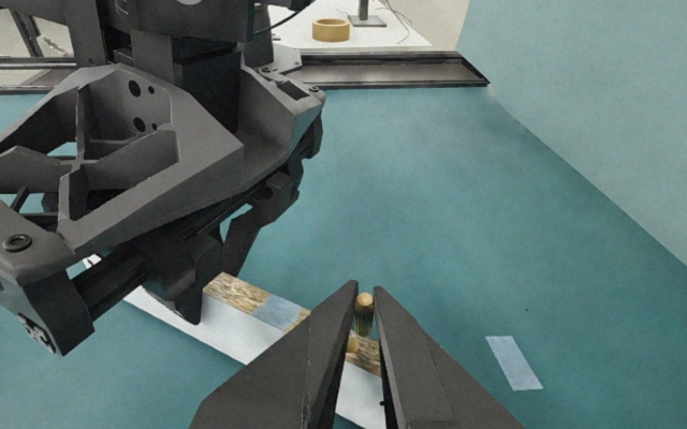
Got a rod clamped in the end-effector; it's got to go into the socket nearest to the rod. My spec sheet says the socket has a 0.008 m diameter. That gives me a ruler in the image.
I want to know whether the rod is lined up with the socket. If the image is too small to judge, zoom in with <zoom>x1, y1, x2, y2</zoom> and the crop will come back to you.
<zoom>300, 270, 410, 380</zoom>
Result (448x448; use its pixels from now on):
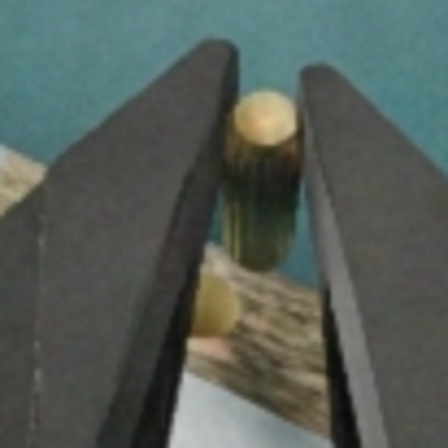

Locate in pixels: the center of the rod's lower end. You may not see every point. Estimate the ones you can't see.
[257, 248]

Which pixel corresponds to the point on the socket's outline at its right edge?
[239, 310]

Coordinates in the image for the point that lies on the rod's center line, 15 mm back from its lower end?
[262, 171]

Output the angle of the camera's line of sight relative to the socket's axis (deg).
33

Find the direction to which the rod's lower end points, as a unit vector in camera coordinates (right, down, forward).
[0.00, 0.73, 0.69]

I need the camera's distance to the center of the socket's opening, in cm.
17.6 cm

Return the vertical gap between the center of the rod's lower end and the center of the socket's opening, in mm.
9

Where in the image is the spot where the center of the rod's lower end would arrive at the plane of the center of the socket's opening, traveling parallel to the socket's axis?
[252, 295]

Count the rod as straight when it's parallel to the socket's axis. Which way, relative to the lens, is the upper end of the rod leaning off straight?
Toward the lens

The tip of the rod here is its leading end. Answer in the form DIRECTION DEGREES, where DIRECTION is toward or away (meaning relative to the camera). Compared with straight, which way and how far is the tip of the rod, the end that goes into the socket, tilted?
away 6

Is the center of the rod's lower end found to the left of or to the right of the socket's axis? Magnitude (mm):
5 mm right

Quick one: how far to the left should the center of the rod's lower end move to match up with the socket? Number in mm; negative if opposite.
5

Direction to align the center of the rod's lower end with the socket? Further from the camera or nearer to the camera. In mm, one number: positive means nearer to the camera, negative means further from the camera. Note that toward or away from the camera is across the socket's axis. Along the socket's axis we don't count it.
2

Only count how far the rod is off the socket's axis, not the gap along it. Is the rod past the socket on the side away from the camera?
Yes

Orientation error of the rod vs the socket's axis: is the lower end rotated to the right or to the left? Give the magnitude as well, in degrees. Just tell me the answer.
1° right
